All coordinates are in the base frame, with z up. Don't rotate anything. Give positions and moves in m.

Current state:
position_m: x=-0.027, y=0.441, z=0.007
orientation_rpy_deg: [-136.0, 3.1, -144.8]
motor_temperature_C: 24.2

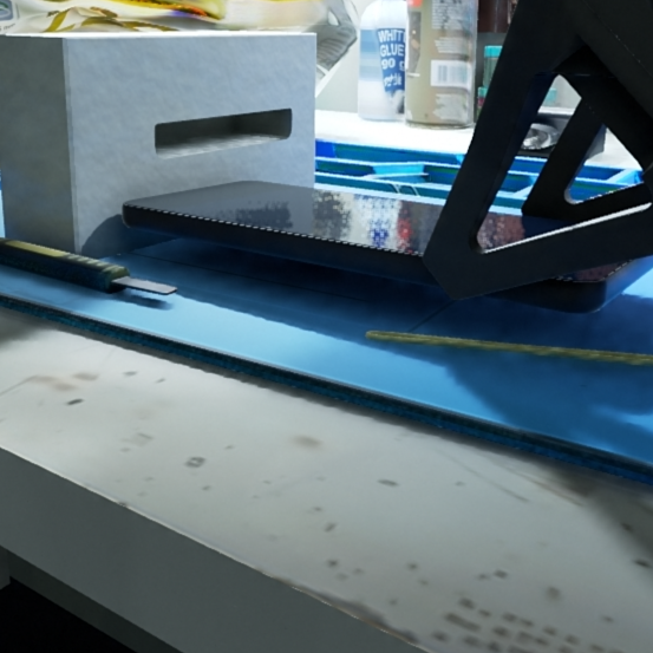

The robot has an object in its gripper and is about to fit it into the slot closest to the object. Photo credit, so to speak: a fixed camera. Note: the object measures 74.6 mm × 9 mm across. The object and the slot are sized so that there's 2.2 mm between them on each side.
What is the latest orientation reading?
[-136.0, 3.1, -144.8]
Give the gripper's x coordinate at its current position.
-0.027 m
